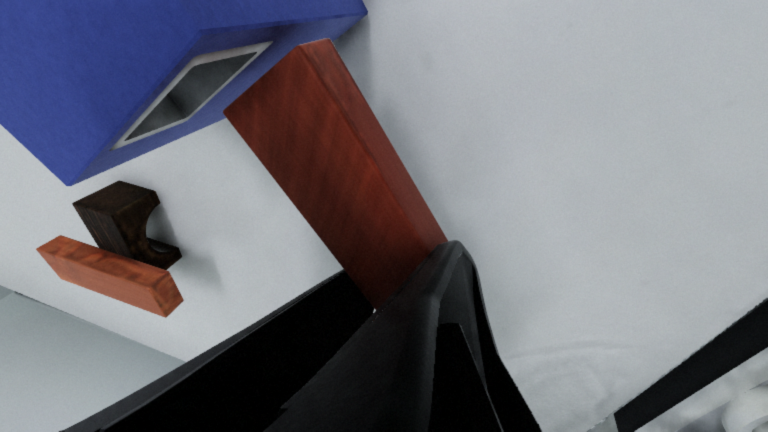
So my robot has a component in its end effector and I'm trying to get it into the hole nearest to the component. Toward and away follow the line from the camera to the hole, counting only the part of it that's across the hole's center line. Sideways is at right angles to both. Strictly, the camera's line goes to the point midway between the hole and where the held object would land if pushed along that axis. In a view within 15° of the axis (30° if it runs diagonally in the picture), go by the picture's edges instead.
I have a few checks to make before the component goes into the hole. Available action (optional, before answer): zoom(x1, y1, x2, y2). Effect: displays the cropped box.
zoom(110, 0, 540, 430)
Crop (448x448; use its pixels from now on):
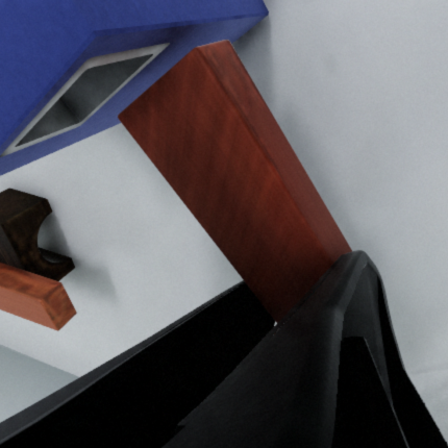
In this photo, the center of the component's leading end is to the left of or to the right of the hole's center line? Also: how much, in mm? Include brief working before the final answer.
Leading end at (170, 77), hole at (83, 101)
Gap along the axis ≈ 5.7 mm
Pushed straight in, it lands at (154, 53)
Its miss has a component of 85.6 px right
Scale that way ≈ 4.52 px/mm
Offset = 85.6 / 4.52 = 18.9 mm
Final answer: Right, 18.9 mm
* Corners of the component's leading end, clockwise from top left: (114, 116), (194, 45), (229, 37), (153, 100)
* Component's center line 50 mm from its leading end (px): (282, 243)
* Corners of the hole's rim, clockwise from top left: (87, 68), (155, 53), (80, 122), (13, 148)
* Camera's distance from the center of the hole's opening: 9.1 cm
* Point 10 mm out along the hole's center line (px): (114, 140)
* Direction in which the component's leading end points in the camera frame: [-0.51, -0.78, -0.36]
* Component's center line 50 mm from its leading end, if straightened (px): (281, 244)
